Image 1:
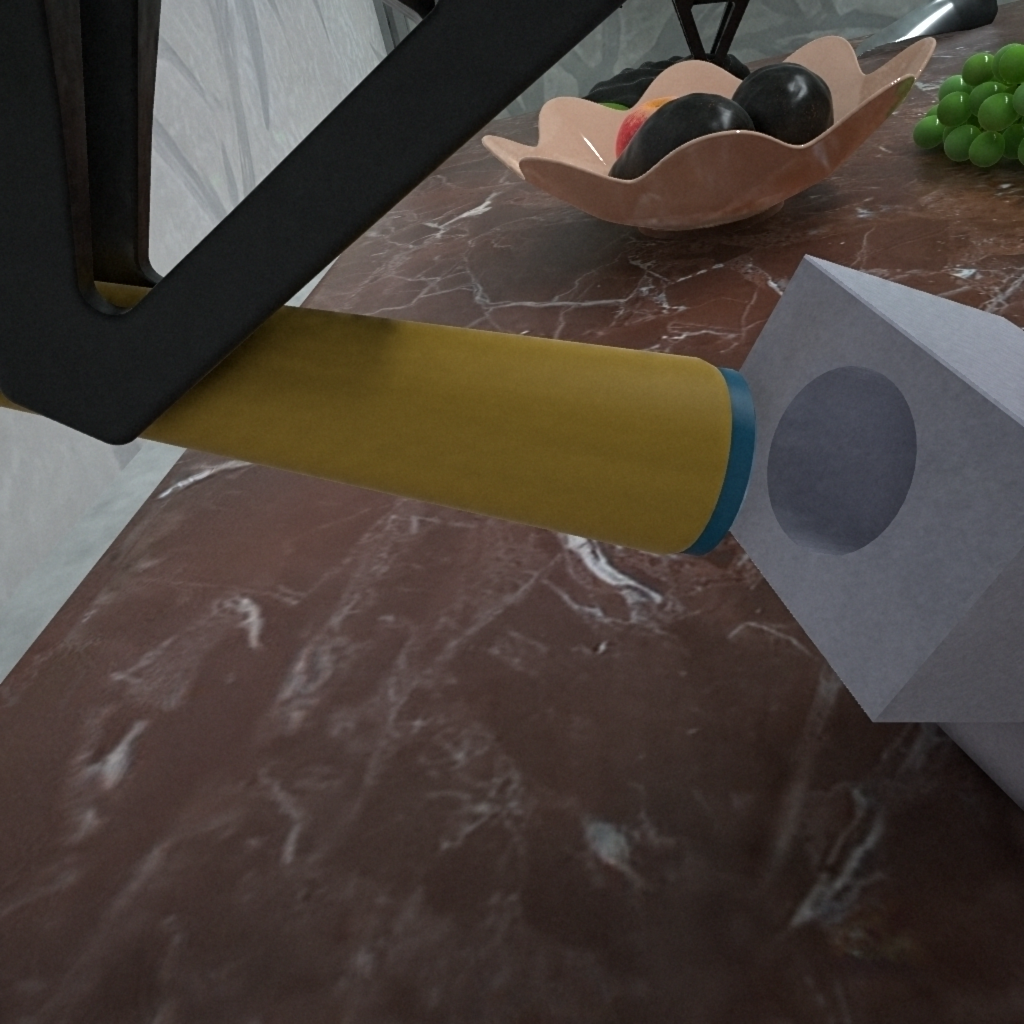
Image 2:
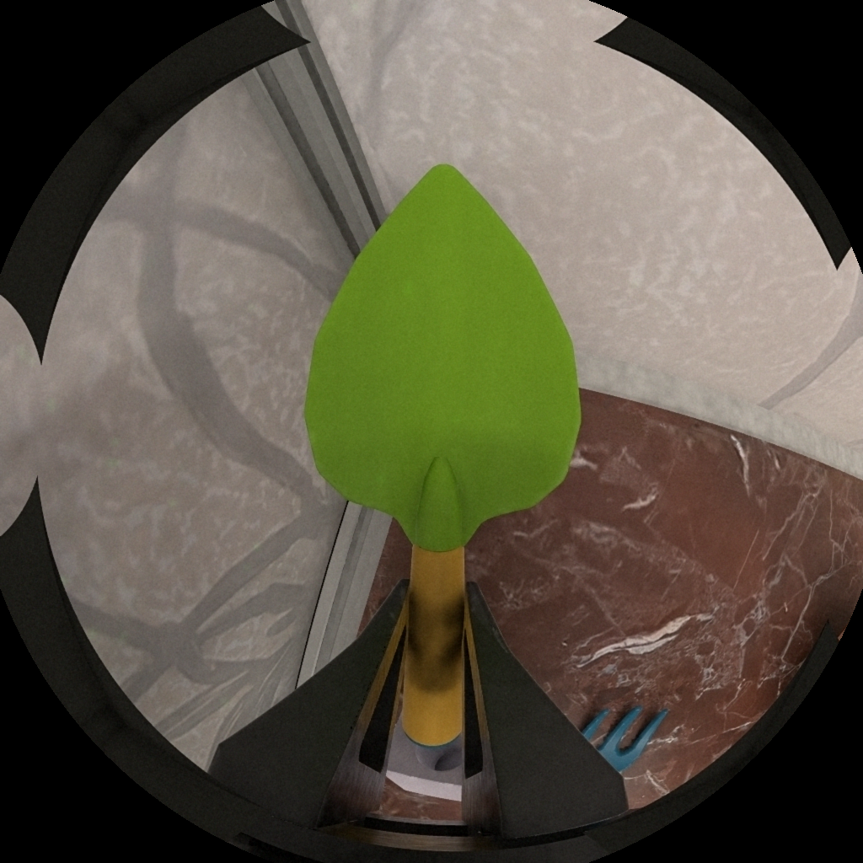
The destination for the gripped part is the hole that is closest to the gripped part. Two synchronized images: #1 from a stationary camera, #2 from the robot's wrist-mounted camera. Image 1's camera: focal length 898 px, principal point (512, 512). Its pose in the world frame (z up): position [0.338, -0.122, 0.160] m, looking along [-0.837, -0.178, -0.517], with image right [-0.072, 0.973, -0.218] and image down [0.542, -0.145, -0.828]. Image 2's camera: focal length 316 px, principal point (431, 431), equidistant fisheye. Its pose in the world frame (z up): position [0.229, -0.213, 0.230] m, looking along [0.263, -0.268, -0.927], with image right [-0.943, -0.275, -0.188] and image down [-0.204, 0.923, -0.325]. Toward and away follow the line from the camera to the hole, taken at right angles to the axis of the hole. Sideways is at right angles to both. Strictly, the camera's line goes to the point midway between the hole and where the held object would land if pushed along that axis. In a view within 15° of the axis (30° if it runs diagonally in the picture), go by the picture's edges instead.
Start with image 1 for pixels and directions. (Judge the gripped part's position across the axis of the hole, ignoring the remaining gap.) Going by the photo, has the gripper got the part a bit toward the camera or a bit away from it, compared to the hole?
A bit away from the camera, 0.6 mm.

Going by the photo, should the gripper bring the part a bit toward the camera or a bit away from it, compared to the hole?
A bit toward the camera, 0.6 mm.

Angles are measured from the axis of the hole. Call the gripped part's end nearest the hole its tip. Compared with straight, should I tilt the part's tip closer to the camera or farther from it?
Farther from the camera.

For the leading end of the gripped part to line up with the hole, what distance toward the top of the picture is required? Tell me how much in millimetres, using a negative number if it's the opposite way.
+3.4

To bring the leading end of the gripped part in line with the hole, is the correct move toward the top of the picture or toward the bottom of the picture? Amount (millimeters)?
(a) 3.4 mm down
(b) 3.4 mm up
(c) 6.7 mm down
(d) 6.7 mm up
b
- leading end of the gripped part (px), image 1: (715, 463)
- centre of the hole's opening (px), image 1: (834, 461)
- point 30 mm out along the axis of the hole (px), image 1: (673, 431)
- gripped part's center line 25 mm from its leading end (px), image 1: (544, 433)
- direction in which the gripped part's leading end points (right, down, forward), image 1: [0.97, 0.15, 0.20]
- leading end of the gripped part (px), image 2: (432, 726)
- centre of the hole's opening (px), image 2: (443, 747)
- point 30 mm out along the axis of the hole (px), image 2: (427, 725)
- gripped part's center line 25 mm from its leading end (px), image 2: (433, 700)
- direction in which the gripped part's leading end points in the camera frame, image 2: [-0.01, 0.99, 0.13]
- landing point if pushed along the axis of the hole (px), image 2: (443, 742)
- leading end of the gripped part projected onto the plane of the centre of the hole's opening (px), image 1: (827, 482)
